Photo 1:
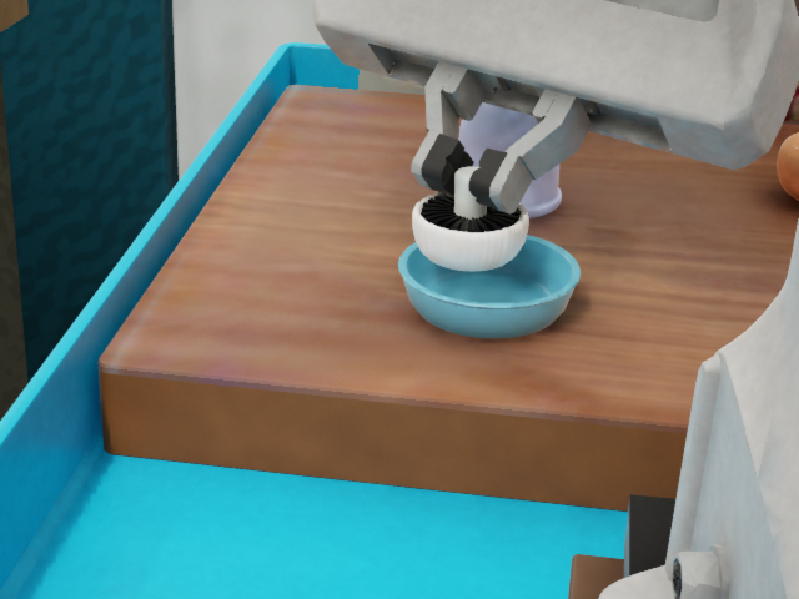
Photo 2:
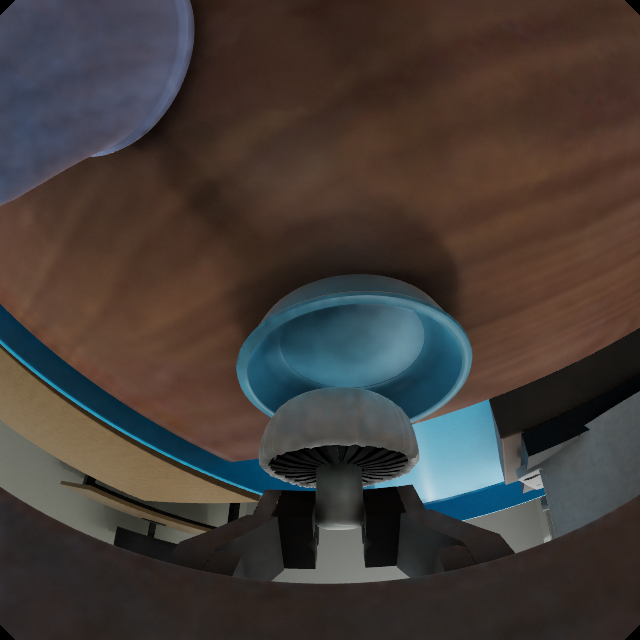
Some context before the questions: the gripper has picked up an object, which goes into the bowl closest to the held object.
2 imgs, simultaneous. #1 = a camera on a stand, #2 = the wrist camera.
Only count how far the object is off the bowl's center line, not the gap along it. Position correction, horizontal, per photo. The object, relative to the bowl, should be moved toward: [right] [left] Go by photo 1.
Right
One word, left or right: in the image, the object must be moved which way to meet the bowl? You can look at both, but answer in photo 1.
right
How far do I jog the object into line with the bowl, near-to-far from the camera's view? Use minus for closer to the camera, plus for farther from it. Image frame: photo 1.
+3 mm
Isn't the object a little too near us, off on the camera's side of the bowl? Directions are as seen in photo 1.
Yes
